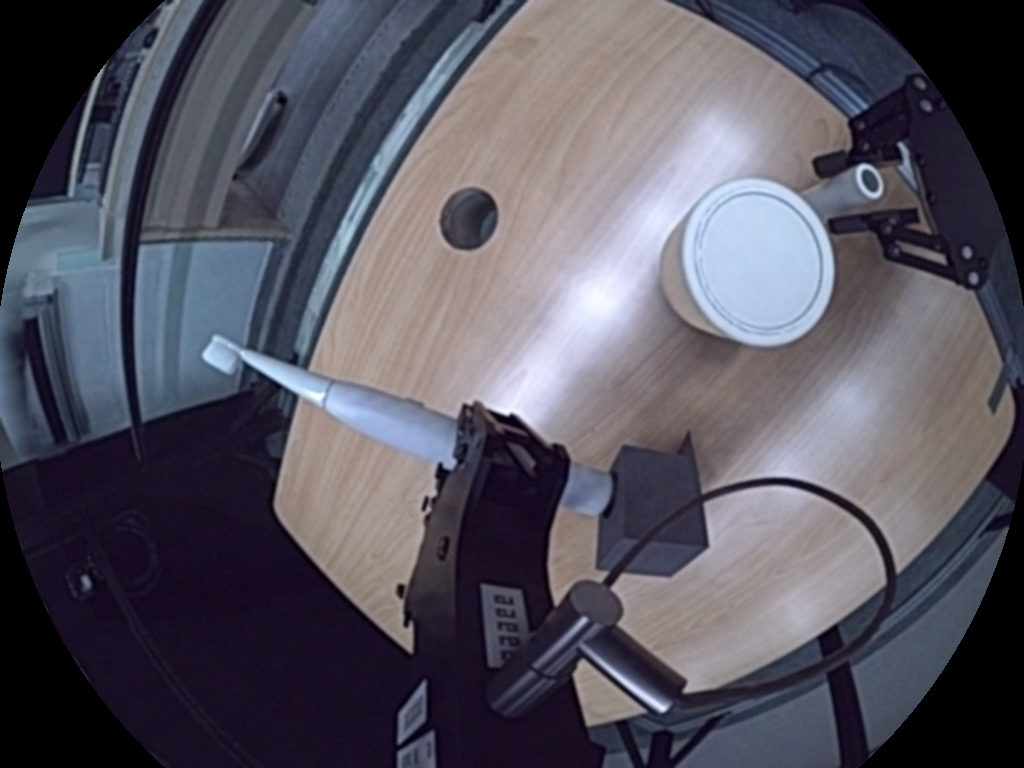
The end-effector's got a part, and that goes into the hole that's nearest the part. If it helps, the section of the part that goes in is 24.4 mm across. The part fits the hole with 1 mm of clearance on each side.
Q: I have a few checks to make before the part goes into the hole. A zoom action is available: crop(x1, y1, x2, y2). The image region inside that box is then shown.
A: crop(540, 450, 640, 550)
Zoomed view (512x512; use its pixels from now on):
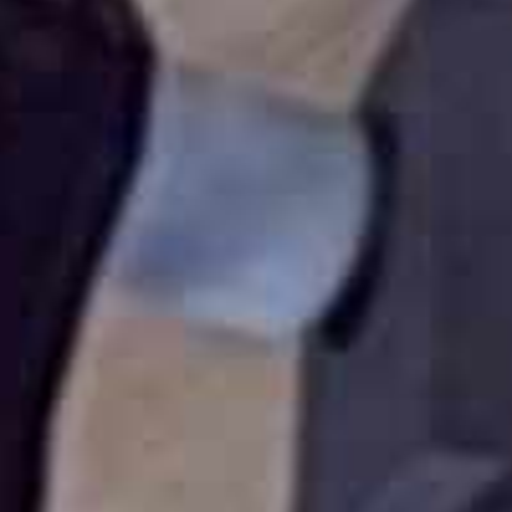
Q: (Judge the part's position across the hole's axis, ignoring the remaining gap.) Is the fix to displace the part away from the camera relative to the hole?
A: Yes
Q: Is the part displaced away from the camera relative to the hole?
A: No
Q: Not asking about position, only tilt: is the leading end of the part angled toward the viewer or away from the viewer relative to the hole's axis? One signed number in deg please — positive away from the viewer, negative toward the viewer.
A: +14.6
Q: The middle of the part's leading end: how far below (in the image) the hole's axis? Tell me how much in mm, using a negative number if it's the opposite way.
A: 0
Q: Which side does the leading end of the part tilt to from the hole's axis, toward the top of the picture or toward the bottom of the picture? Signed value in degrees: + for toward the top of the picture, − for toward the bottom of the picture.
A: -6.0
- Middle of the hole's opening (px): x=359, y=231
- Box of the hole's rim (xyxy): [320, 109, 401, 354]
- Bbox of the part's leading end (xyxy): [249, 113, 376, 337]
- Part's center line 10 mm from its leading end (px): x=227, y=199
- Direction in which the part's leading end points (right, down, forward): [0.92, 0.36, 0.15]
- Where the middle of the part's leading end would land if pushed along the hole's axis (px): x=368, y=235
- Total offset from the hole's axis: 4 mm
